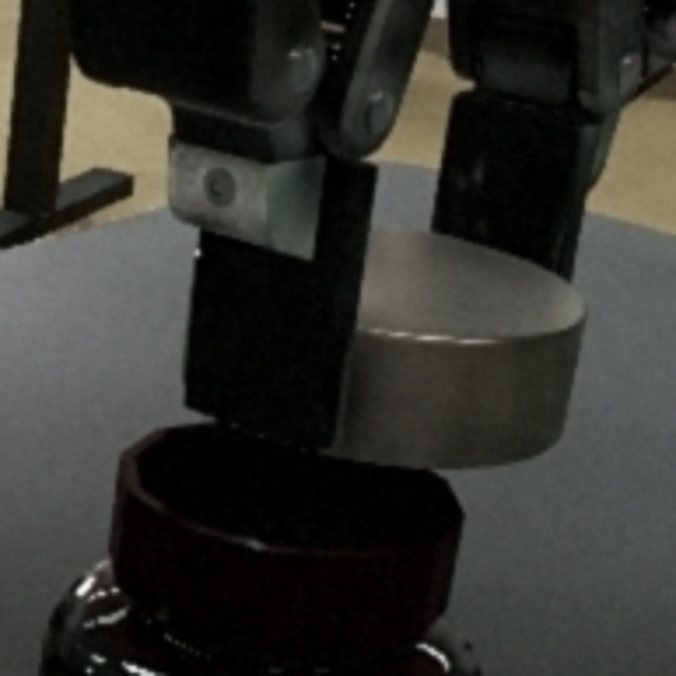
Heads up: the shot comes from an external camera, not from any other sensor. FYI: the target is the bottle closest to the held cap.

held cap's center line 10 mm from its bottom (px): x=383, y=329
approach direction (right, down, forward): [-0.14, 0.91, 0.39]
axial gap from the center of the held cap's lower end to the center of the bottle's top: 10.5 mm
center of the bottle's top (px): x=292, y=483
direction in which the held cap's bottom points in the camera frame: [-0.13, 0.91, 0.38]
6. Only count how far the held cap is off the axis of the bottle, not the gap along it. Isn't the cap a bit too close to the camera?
No
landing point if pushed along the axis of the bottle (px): x=361, y=464
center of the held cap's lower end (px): x=372, y=396
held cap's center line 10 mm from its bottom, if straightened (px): x=383, y=329
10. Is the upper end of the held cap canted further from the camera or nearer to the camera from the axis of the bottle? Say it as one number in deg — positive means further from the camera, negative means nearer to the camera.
1
